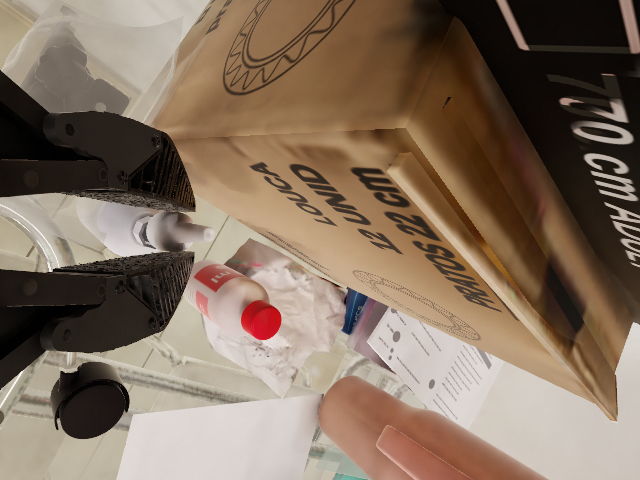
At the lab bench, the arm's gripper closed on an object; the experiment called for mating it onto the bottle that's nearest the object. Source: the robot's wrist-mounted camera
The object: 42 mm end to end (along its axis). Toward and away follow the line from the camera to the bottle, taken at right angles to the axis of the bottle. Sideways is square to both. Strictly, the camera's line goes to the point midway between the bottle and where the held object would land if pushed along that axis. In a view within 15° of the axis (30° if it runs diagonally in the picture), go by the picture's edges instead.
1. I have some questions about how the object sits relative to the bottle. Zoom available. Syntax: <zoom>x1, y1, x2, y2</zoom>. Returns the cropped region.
<zoom>110, 170, 220, 280</zoom>
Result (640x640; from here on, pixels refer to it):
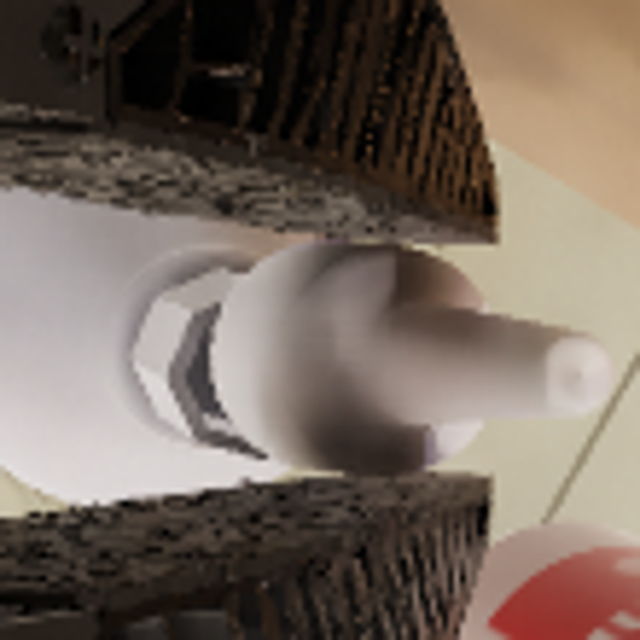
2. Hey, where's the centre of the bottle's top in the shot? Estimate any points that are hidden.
(259, 374)
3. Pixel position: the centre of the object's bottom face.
(322, 355)
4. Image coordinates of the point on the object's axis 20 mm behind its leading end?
(435, 363)
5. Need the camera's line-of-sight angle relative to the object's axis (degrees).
24
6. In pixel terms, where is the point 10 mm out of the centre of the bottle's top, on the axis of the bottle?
(296, 394)
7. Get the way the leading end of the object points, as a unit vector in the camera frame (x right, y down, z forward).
[-0.72, -0.05, 0.70]
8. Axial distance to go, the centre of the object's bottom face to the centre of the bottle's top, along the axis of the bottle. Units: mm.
1.7 mm
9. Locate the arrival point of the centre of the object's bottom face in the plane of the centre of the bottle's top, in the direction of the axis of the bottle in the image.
(315, 352)
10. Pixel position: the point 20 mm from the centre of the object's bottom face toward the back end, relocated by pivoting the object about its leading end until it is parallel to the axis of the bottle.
(403, 396)
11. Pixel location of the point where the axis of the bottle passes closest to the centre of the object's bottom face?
(265, 377)
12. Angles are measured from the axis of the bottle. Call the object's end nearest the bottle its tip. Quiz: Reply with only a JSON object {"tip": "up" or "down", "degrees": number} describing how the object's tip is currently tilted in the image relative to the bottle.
{"tip": "down", "degrees": 10}
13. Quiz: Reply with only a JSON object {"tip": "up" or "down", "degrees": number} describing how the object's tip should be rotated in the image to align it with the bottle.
{"tip": "up", "degrees": 10}
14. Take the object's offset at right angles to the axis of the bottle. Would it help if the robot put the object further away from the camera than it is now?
No
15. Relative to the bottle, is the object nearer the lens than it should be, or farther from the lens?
Farther
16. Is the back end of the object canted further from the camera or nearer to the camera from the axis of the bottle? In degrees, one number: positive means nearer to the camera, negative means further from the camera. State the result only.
-3
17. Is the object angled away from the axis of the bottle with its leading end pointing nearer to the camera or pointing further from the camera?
nearer
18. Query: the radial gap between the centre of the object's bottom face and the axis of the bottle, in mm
4.9
